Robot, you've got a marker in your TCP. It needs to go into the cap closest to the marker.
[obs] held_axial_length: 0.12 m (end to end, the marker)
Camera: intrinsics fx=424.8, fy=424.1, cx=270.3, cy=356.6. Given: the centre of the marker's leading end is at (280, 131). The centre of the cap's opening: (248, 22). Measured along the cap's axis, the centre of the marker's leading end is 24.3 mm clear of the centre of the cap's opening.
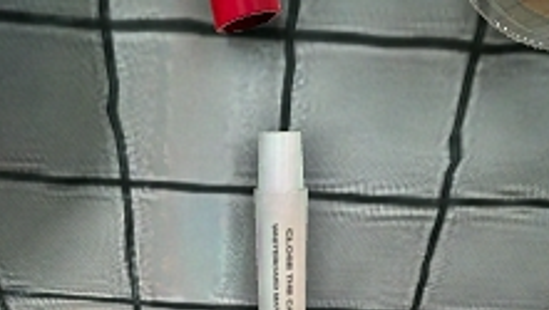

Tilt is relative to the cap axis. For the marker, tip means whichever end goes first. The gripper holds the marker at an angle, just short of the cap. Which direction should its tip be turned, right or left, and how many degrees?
Left, 12.0 degrees
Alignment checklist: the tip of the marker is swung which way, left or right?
right
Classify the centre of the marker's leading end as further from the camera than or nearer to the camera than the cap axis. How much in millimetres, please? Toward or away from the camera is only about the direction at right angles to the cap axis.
Hard to tell from this view: probably between 4.0 mm nearer and 8.0 mm further. I'd look again from closer, or from another side.
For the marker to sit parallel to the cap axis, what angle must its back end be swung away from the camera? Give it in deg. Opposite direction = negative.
-0.1
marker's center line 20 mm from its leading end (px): (281, 210)
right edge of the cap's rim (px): (276, 13)
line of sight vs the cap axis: 80.6°
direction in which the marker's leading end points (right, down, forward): [-0.02, -0.87, -0.49]
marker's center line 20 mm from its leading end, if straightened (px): (295, 208)
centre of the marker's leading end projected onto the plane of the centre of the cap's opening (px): (257, 19)
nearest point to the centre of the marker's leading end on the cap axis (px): (272, 134)
